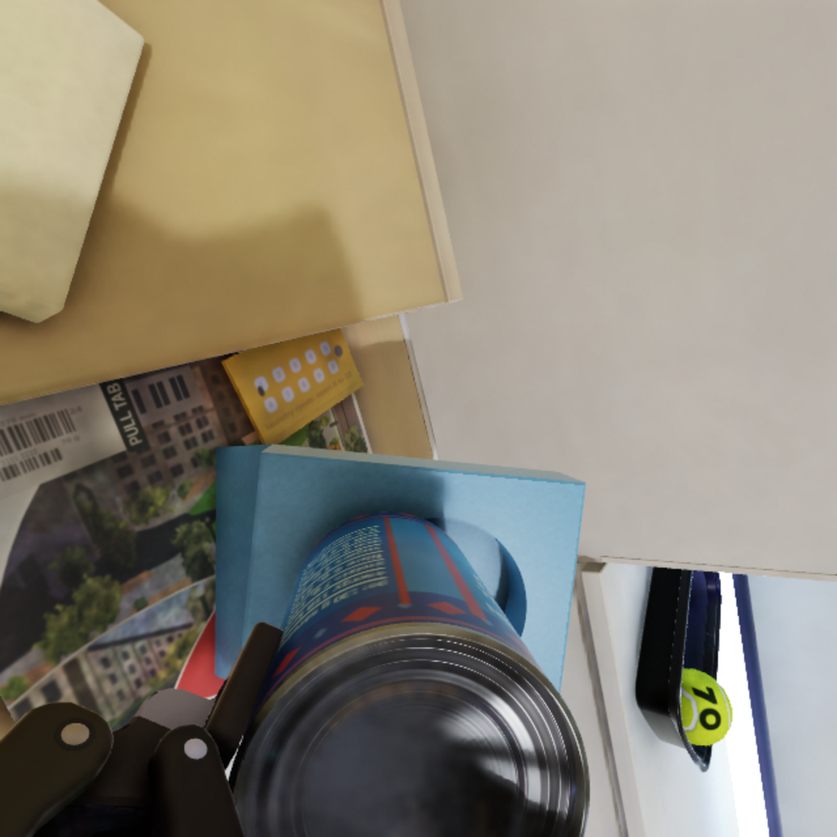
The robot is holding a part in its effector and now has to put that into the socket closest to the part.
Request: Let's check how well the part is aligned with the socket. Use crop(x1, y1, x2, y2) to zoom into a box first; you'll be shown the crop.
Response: crop(60, 347, 550, 837)
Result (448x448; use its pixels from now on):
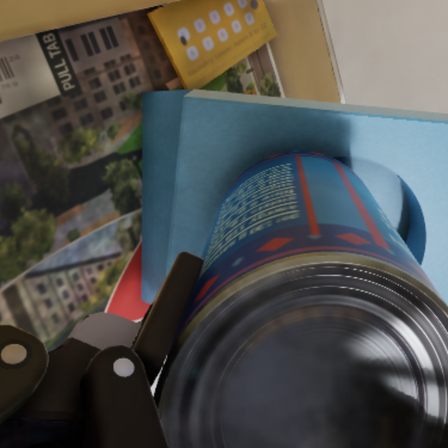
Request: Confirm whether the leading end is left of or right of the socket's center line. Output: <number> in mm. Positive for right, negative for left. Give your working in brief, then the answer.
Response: Leading end at (297, 231), socket at (342, 241)
Gap along the axis ≈ 0.9 mm
Pushed straight in, it lands at (297, 231)
Its miss has a component of 41.7 px left
Scale that way ≈ 2.24 px/mm
Offset = 41.7 / 2.24 = 18.6 mm
=> -18.6
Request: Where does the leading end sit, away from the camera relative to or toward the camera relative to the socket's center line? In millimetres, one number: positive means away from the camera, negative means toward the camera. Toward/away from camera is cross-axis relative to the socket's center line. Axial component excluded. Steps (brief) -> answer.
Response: Leading end at (297, 231), socket at (342, 241)
Gap along the axis ≈ 0.9 mm
Pushed straight in, it lands at (297, 231)
Its miss has a component of 23.4 px toward the camera
Scale that way ≈ 2.16 px/mm
Offset = 23.4 / 2.16 = 10.8 mm
=> -10.8
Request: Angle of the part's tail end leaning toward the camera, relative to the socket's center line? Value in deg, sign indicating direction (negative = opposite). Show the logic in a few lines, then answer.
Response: If it were straight, the part would be seen about 22° from end-on
It's seen about 21° from end-on
Its tail end leans 22 - 21 = 1° toward the camera, so its leading end points away from the camera
=> 1
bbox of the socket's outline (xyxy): [256, 156, 425, 325]
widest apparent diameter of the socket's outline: 174 px
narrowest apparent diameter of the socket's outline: 164 px
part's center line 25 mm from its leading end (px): (300, 255)
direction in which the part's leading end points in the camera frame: [-0.11, -0.04, 0.99]
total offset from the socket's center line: 21.6 mm
